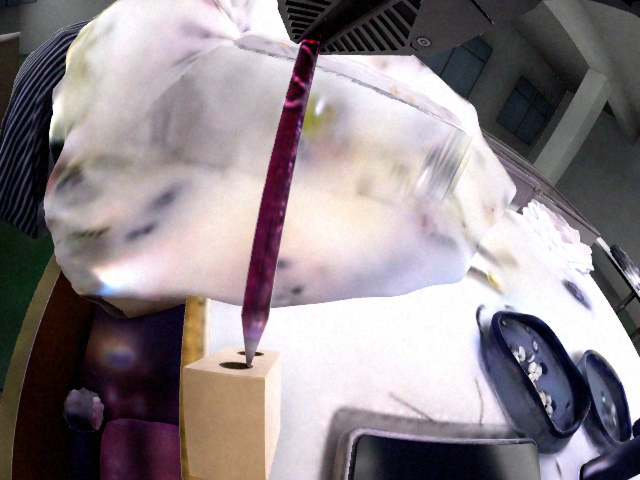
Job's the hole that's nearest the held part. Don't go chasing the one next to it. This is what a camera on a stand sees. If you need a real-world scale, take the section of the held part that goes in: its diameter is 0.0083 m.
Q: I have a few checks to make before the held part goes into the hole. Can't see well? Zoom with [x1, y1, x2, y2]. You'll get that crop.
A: [190, 290, 300, 400]
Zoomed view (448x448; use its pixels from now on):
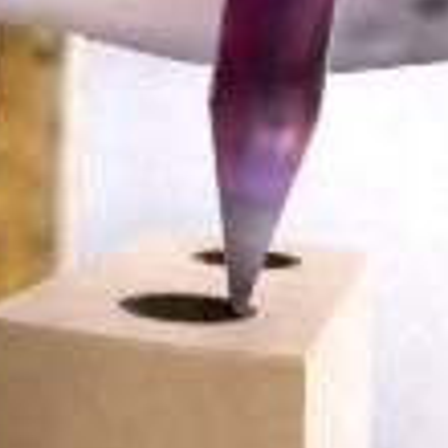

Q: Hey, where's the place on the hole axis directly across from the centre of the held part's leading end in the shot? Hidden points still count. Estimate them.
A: (188, 294)

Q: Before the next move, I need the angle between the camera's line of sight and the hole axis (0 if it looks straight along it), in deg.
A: 77°

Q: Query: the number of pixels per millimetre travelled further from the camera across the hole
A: 3.0

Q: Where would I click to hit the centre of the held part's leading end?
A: (238, 310)

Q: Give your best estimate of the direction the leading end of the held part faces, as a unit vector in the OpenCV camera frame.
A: [-0.13, 0.97, -0.22]

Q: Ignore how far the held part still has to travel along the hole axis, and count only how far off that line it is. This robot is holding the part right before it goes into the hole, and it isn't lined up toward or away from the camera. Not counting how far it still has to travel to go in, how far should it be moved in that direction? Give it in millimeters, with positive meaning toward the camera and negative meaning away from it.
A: -4 mm

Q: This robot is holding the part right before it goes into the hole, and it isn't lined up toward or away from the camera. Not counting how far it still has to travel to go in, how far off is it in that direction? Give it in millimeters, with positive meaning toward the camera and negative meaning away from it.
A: +4 mm

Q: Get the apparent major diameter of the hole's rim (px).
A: 117 px

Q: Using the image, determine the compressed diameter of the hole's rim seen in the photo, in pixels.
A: 26 px

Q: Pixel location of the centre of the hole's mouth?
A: (188, 307)

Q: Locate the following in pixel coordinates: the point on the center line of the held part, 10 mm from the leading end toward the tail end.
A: (255, 177)

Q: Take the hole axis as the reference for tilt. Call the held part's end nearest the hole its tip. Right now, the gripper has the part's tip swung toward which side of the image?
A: Left

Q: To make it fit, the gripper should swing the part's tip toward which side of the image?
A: Right

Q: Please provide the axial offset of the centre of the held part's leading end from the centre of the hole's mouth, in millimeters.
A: 1 mm

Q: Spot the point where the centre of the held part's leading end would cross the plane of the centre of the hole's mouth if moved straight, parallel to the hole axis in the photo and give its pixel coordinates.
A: (237, 323)
